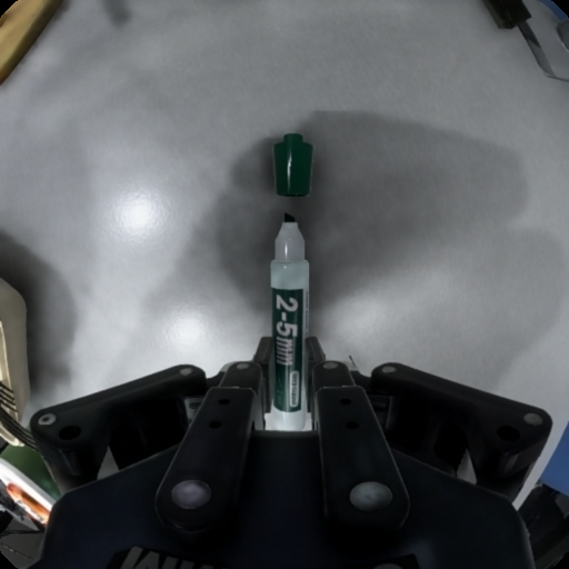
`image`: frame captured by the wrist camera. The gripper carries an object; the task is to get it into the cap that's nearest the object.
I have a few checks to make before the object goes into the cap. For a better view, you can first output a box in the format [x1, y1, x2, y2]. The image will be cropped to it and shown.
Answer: [220, 160, 350, 290]
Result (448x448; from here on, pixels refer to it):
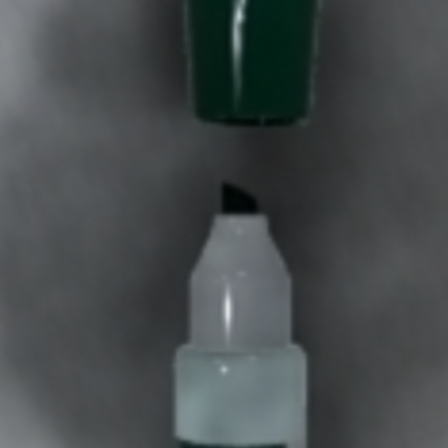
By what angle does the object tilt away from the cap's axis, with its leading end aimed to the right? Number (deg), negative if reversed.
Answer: -1
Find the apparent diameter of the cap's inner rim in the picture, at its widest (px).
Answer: 103 px
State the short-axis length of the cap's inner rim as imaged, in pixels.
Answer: 8 px
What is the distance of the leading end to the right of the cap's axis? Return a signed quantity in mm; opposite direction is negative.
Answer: -2
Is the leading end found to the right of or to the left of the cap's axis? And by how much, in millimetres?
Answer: Left, 2 mm
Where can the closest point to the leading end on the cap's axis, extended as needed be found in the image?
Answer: (250, 181)
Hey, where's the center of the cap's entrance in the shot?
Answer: (251, 121)
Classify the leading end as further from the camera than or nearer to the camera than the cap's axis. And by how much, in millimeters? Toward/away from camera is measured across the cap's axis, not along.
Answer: Can't tell exactly from this view: probably between 10 mm nearer and 18 mm further. A closer look or another angle would help.
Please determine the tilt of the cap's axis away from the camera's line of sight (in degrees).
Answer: 86°
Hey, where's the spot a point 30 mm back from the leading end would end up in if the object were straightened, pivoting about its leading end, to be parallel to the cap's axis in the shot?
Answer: (231, 404)
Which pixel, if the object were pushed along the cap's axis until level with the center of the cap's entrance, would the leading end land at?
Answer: (233, 121)
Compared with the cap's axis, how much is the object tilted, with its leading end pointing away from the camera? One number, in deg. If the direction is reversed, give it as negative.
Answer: 4
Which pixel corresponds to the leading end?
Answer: (233, 181)
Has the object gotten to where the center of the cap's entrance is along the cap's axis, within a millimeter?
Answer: No
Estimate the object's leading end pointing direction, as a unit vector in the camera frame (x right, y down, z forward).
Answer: [-0.01, -0.98, -0.18]
